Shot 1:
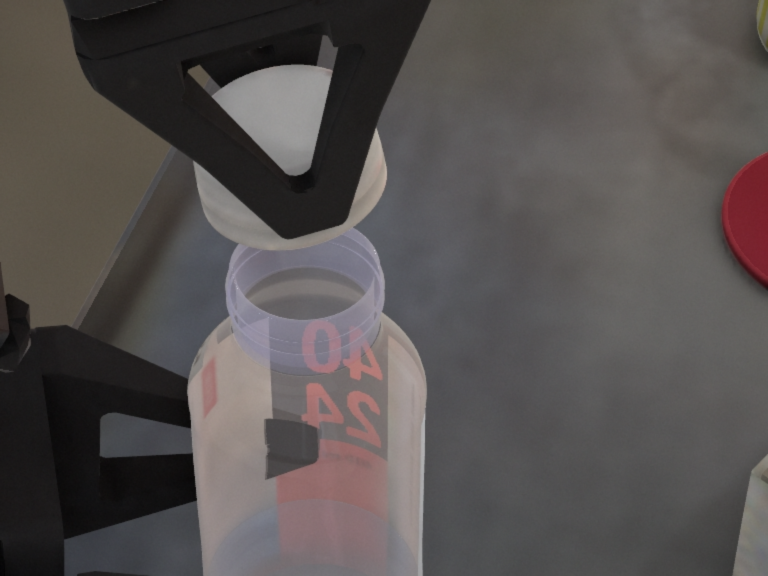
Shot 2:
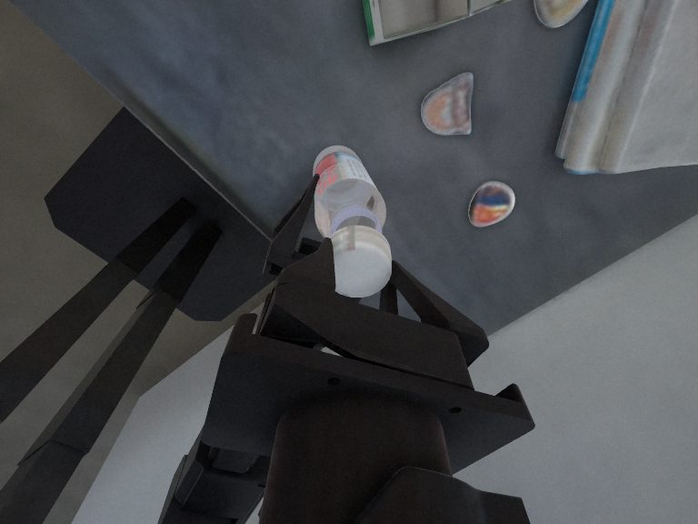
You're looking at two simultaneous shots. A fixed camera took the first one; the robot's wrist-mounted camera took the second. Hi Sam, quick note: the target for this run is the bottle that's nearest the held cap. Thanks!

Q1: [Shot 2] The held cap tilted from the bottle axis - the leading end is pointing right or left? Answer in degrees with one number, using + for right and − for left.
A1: 7.9

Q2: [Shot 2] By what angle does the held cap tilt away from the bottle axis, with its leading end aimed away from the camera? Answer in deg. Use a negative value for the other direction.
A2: -4.4

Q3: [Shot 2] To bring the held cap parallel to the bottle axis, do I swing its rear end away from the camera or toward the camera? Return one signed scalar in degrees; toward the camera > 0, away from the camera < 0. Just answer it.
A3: 4.4

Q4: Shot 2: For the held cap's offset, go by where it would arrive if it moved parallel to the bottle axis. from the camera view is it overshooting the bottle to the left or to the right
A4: to the left

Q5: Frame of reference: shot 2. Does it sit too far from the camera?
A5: No.

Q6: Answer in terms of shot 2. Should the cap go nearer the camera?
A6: No
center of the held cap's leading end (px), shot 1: [294, 188]
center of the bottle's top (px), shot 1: [304, 267]
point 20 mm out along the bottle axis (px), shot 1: [303, 204]
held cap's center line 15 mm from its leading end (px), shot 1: [282, 137]
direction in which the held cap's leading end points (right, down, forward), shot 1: [0.15, 0.71, 0.69]
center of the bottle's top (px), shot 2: [357, 237]
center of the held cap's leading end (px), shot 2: [356, 253]
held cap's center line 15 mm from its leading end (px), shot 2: [357, 268]
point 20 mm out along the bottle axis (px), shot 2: [361, 251]
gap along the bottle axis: 22 mm
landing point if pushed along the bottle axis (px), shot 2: [352, 237]
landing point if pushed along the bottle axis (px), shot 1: [297, 258]

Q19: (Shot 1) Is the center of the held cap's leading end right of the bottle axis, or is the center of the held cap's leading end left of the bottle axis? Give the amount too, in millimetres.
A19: 2 mm left

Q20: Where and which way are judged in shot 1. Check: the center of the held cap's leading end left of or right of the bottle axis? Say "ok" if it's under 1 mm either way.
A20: left
